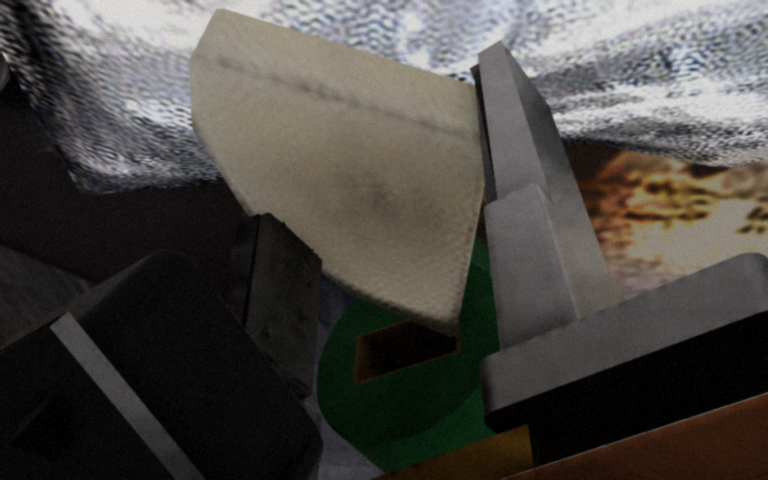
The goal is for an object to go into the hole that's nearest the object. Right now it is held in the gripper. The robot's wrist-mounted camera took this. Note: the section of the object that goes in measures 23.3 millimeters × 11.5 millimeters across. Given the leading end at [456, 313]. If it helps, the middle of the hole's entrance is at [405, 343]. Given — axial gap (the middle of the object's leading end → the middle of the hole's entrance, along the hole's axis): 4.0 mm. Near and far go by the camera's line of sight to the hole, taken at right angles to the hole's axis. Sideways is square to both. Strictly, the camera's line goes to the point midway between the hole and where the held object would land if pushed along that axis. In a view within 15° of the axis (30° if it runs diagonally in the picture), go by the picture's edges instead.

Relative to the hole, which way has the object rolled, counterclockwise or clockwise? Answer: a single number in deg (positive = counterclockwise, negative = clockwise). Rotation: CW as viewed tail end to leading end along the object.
-9
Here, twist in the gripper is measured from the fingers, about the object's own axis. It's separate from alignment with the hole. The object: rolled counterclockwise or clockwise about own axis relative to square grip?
Clockwise
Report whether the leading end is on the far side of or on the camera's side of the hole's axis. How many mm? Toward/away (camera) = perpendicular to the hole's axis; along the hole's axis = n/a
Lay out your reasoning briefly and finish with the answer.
Leading end at [456, 313], hole at [405, 343]
Gap along the axis ≈ 4.0 mm
Pushed straight in, it lands at [465, 324]
Its miss has a component of 25.5 px towards the camera
Scale that way ≈ 3.27 px/mm
Offset = 25.5 / 3.27 = 7.8 mm
So: 7.8 mm to the camera's side
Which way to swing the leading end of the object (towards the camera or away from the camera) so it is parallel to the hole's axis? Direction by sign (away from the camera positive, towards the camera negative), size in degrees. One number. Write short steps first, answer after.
If it were straight, the object would be seen about 46° from end-on
It's seen about 46° from end-on
Its tail end leans 46 - 46 = 0°
So: 0
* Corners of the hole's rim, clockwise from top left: [360, 337], [454, 304], [455, 351], [357, 382]
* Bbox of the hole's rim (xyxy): [357, 304, 455, 382]
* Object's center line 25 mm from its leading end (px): [394, 240]
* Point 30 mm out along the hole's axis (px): [328, 261]
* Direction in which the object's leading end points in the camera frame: [0.52, 0.61, 0.60]
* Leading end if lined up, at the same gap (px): [396, 333]
